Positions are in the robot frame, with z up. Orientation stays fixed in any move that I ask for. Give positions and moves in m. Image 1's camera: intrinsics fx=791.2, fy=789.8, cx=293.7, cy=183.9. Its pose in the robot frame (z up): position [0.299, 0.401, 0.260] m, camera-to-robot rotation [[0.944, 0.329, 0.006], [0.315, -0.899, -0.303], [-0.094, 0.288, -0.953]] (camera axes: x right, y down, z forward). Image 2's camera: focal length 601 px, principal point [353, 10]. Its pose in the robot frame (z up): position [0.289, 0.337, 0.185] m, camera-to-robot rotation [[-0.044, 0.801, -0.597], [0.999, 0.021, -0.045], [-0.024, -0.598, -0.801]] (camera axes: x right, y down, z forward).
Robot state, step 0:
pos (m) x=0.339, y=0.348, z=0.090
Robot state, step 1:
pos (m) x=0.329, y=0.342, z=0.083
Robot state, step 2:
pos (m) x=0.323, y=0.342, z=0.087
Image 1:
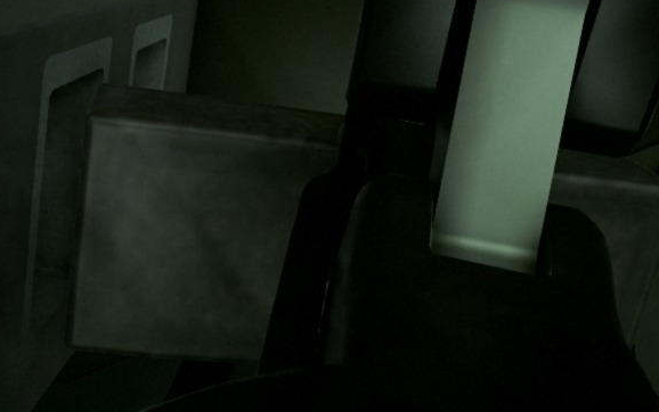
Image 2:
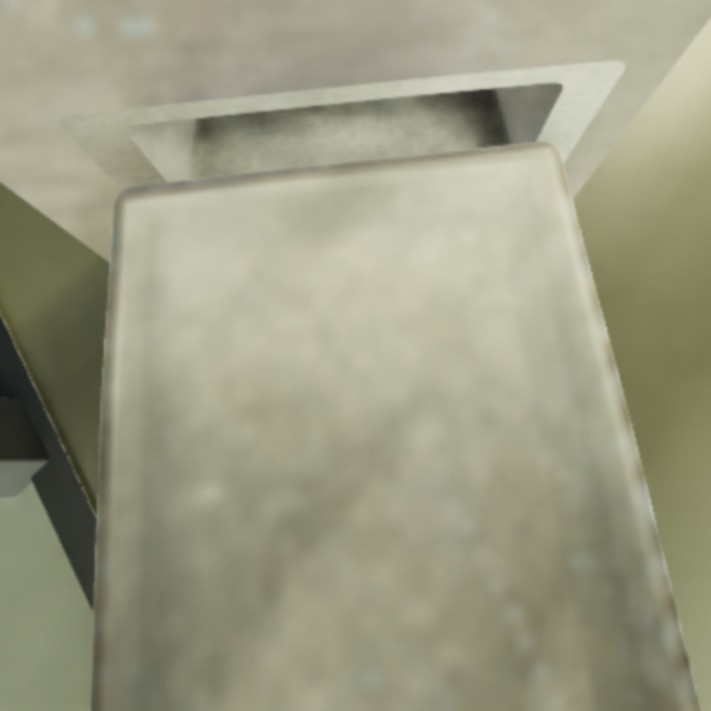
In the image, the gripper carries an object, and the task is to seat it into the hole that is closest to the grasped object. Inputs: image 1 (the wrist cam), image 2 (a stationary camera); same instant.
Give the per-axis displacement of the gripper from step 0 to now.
x=-0.016, y=-0.006, z=-0.003

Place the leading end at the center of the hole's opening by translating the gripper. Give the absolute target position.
x=0.319, y=0.343, z=0.086

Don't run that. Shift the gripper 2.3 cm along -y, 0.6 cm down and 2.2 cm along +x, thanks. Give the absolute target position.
x=0.345, y=0.319, z=0.081
